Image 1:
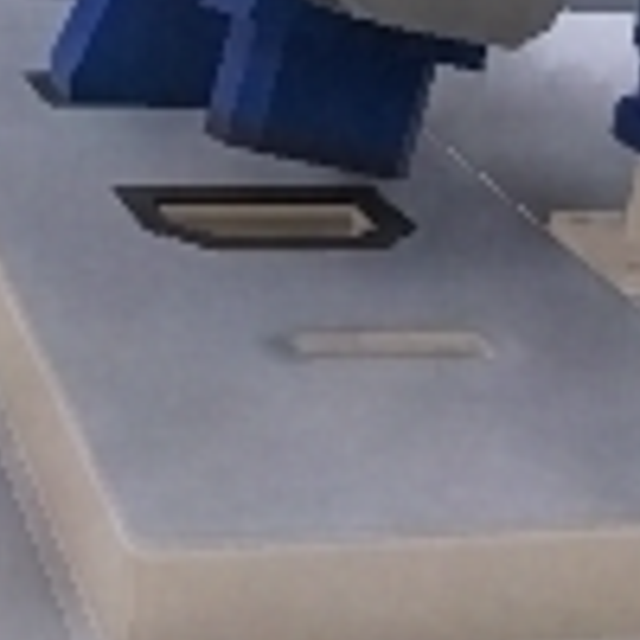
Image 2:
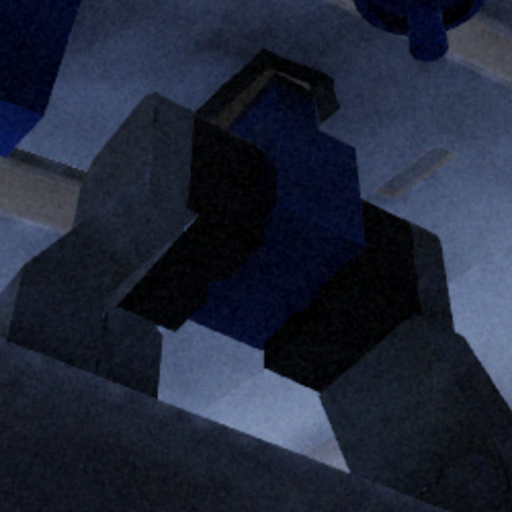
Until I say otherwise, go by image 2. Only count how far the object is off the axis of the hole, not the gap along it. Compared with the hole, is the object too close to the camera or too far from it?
Too close
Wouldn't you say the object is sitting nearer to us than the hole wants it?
Yes
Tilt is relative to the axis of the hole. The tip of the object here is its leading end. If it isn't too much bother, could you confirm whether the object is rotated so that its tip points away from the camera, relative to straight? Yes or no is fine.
Yes
